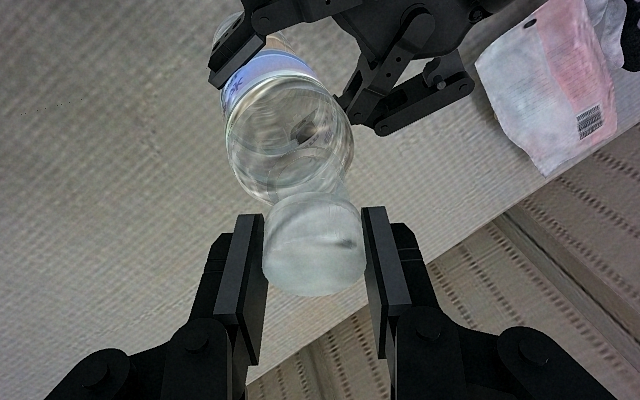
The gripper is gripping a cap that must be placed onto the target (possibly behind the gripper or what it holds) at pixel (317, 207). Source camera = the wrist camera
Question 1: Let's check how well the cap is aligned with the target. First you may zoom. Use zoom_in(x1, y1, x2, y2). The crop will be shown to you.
zoom_in(170, 110, 380, 320)
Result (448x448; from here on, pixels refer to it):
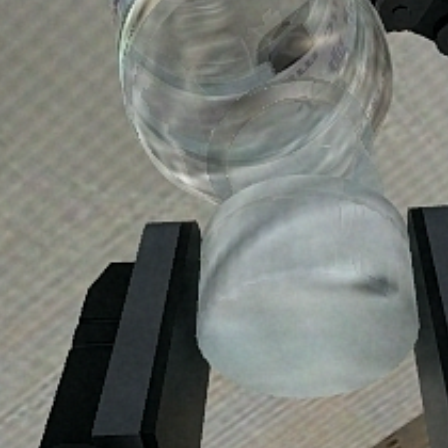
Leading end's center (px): (305, 249)
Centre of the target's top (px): (314, 207)
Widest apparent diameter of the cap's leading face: 207 px
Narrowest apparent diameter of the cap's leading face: 137 px
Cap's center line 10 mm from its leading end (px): (308, 304)
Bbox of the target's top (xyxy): [240, 145, 384, 263]
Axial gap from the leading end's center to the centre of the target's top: 17 mm
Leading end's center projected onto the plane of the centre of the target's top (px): (280, 182)
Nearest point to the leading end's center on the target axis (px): (342, 273)
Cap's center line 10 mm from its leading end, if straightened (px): (323, 295)
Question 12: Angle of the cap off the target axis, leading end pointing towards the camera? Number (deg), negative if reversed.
6
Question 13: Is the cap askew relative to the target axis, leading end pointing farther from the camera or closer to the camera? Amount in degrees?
6 deg closer
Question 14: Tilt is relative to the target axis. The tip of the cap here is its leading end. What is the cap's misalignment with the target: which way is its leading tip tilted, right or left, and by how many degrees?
Right, 14 degrees
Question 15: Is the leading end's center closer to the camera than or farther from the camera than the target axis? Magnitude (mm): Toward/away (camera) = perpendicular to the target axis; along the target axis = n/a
8 mm closer
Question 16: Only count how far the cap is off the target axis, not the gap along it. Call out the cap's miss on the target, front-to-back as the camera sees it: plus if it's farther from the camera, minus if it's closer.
-8 mm
